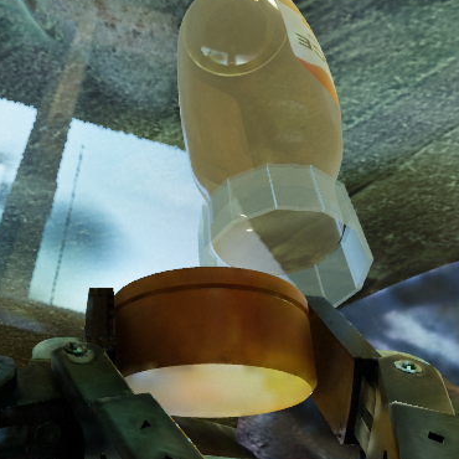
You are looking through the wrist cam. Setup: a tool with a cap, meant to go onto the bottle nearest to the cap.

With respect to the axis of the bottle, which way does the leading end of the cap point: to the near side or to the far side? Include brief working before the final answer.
If it were straight, the cap would be seen about 49° from end-on
It's seen about 66° from end-on
Its back end leans 66 - 49 = 17° to the far side, so its leading end points to the near side
Answer: Near side
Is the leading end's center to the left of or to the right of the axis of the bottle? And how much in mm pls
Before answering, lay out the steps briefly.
Leading end at (203, 309), bottle at (283, 268)
Gap along the axis ≈ 15.3 mm
Pushed straight on, it lands at (201, 270)
Its miss has a component of 81.3 px left
Scale that way ≈ 3.5 px/mm
Offset = 81.3 / 3.5 = 23.2 mm
Answer: Left, 23.2 mm
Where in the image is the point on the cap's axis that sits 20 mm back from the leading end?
(208, 380)
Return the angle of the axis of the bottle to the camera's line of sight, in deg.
46°
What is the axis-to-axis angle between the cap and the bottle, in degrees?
17°
